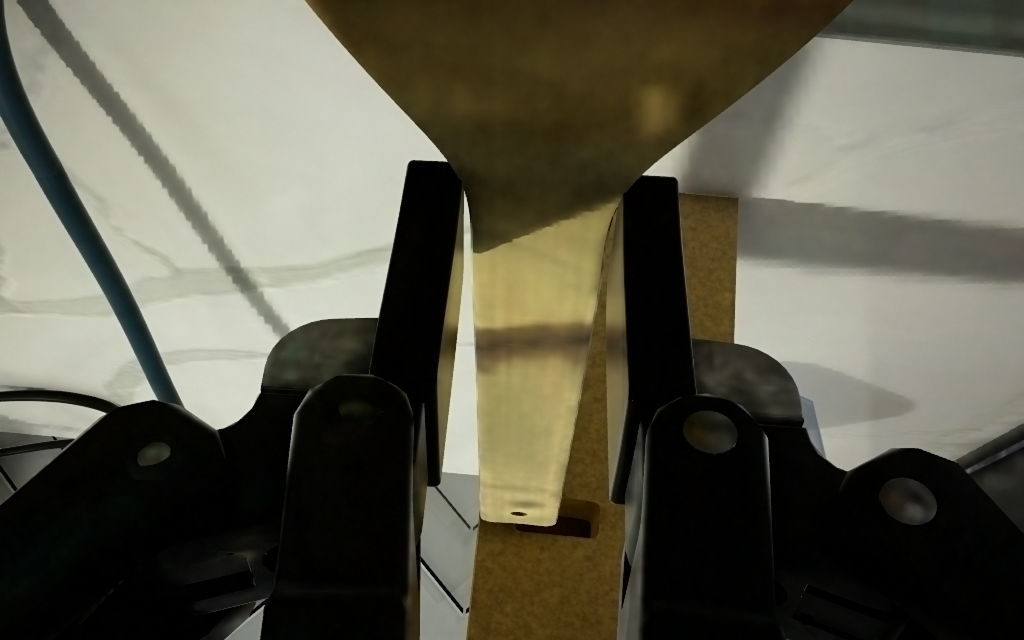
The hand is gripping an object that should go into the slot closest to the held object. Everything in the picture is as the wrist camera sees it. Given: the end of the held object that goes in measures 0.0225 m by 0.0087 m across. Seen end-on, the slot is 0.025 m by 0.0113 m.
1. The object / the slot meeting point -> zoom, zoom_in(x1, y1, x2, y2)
zoom_in(410, 320, 660, 570)
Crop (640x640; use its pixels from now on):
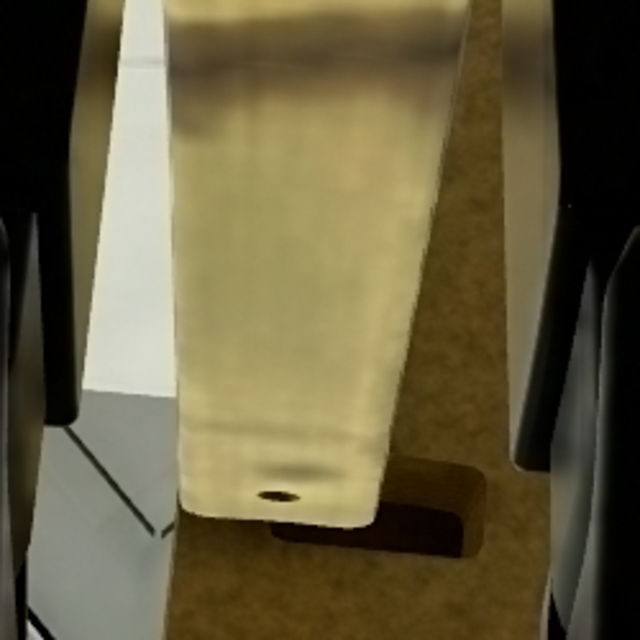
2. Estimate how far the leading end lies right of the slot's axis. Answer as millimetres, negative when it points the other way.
-11.7
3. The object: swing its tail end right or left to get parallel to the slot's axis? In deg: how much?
0°
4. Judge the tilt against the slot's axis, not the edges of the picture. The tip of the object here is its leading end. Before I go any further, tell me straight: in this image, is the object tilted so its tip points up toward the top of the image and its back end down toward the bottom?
No
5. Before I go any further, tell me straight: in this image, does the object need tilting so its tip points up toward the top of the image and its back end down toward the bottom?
Yes
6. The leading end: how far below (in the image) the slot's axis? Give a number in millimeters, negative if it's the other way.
-0.9
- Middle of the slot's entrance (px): (378, 501)
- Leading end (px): (278, 489)
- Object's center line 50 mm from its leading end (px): (288, 372)
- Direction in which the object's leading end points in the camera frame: [-0.01, 0.40, 0.92]
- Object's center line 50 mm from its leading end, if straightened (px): (285, 410)
